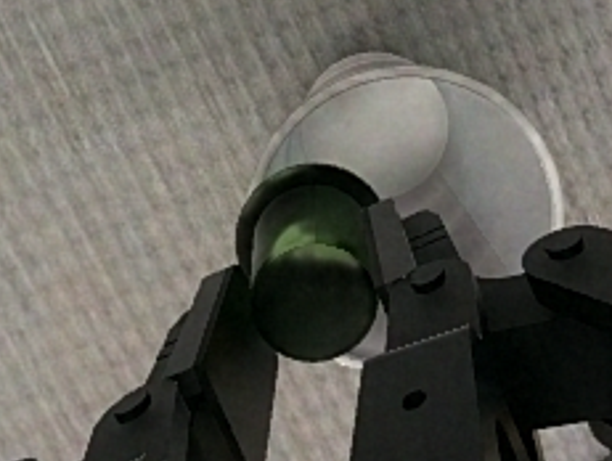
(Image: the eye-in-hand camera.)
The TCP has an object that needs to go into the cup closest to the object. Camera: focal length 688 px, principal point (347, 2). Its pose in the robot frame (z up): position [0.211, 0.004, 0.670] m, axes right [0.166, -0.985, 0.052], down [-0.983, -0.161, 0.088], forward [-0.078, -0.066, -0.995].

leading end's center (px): (313, 237)
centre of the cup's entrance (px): (406, 224)
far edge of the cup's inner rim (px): (429, 364)
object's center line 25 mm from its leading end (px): (314, 295)
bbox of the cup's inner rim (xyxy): [257, 78, 551, 366]
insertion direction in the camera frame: [-0.05, -0.09, 0.99]
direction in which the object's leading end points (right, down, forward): [-0.06, -0.09, 0.99]
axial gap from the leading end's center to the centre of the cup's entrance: 3.9 mm
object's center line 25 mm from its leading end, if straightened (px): (313, 294)
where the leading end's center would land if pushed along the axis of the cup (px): (313, 230)
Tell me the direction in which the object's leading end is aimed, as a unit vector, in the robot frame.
[0.00, 0.01, -1.00]
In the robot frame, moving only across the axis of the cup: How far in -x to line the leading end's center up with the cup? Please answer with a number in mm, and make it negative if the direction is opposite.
-4.3
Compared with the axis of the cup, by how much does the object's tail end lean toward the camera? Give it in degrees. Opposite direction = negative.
0
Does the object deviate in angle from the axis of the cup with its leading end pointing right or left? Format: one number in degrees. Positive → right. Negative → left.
0
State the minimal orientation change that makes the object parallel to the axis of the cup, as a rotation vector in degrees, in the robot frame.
[0, 0, 0]
